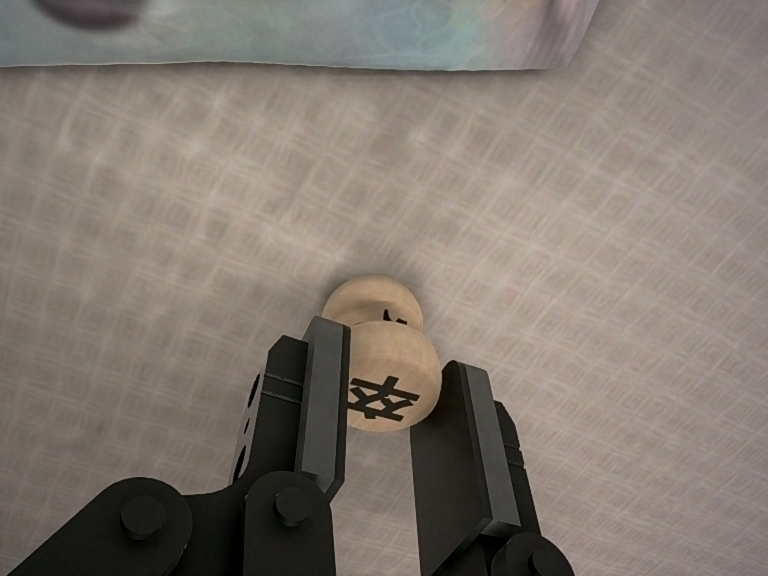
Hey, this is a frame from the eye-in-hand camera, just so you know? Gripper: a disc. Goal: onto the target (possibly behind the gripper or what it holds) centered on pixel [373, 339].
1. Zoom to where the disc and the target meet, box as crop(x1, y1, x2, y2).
crop(250, 210, 510, 470)
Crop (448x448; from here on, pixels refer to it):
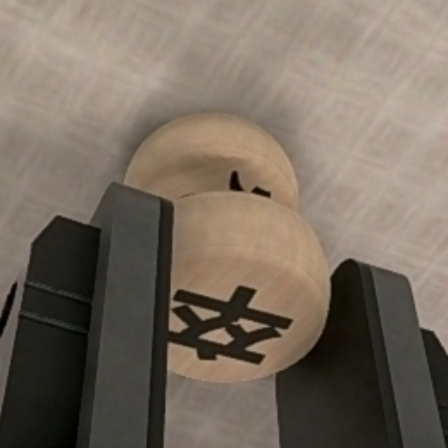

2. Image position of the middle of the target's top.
[213, 223]

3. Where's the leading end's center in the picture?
[225, 254]

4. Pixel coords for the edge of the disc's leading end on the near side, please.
[215, 184]

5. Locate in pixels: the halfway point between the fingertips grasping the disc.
[228, 323]

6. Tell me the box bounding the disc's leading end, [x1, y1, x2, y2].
[128, 184, 322, 317]

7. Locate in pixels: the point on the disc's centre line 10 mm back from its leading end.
[224, 319]

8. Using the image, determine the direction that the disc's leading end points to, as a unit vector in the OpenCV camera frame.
[0.00, -0.66, 0.75]

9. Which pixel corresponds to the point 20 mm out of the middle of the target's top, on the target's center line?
[224, 321]

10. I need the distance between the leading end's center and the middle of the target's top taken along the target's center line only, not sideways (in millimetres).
16.0 mm

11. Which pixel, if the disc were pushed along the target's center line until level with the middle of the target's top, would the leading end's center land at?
[215, 180]

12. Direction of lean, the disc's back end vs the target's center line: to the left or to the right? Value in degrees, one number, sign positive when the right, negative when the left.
-5.8

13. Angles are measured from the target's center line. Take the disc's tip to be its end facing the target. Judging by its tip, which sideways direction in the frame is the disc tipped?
Right

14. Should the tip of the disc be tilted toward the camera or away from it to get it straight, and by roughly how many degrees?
Away from the camera, 8.4°

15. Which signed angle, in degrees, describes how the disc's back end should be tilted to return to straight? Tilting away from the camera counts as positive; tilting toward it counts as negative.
-8.4°

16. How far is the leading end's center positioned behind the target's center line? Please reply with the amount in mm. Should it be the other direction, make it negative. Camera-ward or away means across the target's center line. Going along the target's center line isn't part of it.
-6.9

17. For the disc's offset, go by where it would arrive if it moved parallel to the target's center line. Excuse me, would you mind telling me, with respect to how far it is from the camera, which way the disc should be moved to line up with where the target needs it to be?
Farther from the camera
